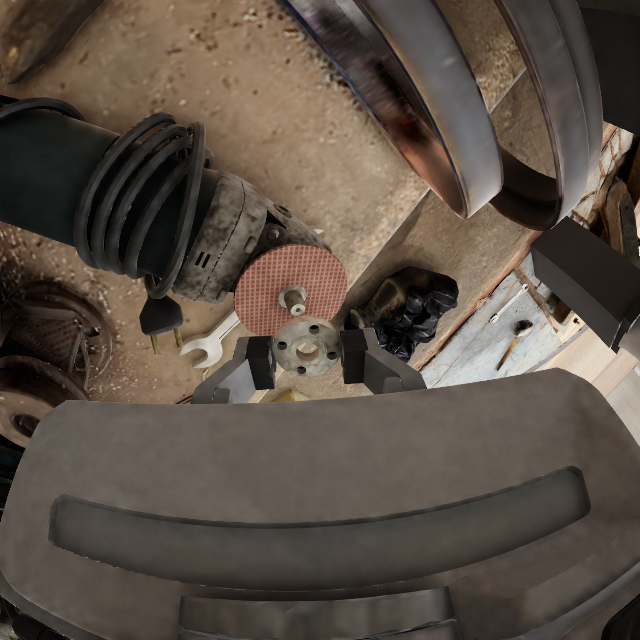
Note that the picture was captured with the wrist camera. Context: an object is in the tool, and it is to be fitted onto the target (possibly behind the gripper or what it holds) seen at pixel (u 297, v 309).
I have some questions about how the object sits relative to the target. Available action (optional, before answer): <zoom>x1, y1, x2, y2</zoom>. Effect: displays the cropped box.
<zoom>250, 260, 370, 380</zoom>
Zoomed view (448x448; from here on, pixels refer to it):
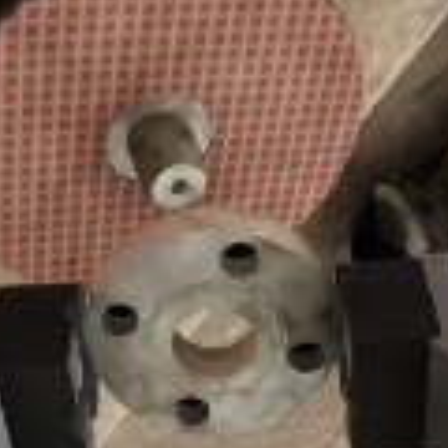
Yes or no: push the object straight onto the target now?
No. Tilt the object's rear end 12° right and 15° away from the camera, pivoting on its leading end. Shift the object 2.1 mm right and 2.7 mm away from the camera. Then push it straight on.
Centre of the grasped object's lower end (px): (213, 314)
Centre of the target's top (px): (179, 186)
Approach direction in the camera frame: [-0.31, -0.64, 0.70]
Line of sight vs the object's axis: 35°
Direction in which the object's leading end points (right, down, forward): [-0.04, -0.51, 0.86]
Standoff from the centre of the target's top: 26.6 mm
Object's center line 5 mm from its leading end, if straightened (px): (225, 344)
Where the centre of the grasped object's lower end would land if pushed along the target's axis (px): (159, 178)
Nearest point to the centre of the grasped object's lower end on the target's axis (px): (235, 322)
